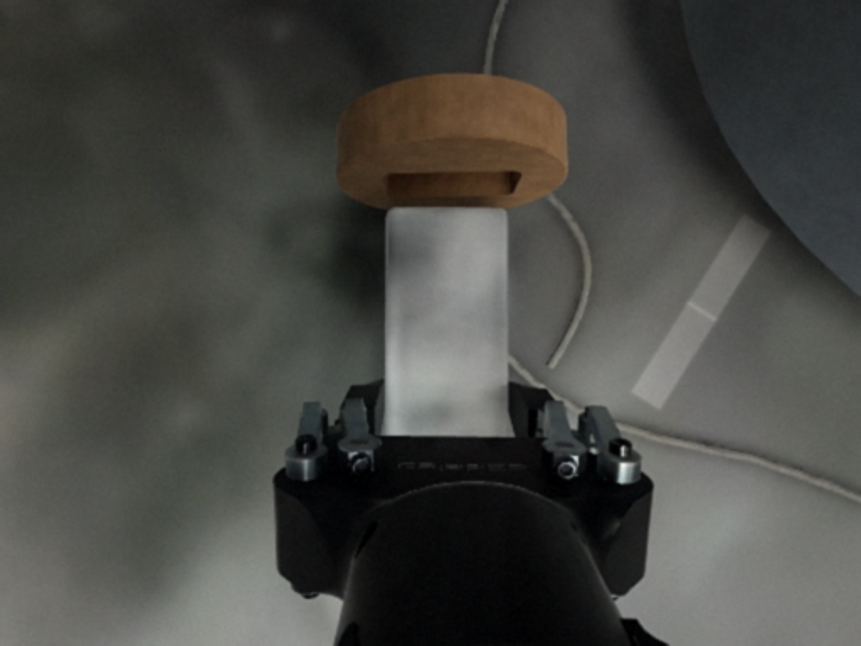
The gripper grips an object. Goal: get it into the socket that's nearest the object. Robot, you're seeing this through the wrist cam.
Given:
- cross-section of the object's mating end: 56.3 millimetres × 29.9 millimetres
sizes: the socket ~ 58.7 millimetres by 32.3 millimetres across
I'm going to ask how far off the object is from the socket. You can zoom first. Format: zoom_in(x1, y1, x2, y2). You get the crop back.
zoom_in(210, 60, 620, 470)
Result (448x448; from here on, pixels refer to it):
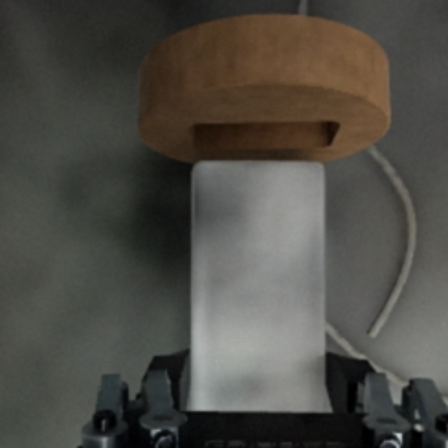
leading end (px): (257, 167)
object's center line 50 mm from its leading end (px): (257, 282)
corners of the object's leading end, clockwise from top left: (194, 158), (323, 159), (314, 175), (199, 174)
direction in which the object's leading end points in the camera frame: [0.01, -1.00, 0.03]
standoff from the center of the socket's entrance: 7.5 mm
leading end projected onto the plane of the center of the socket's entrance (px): (257, 150)
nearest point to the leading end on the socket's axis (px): (263, 154)

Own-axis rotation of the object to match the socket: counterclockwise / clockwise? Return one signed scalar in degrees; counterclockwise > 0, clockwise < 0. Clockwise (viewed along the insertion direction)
+1

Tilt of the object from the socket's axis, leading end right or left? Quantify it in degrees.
right, 1°

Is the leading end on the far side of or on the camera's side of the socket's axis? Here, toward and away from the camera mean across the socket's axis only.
far side

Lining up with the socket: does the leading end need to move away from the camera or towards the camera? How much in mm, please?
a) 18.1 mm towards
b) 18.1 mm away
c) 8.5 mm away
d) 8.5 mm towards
a

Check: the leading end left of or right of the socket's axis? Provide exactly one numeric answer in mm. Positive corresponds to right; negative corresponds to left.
-2.5

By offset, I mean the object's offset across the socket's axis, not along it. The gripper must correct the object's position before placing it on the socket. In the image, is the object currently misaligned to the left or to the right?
To the left
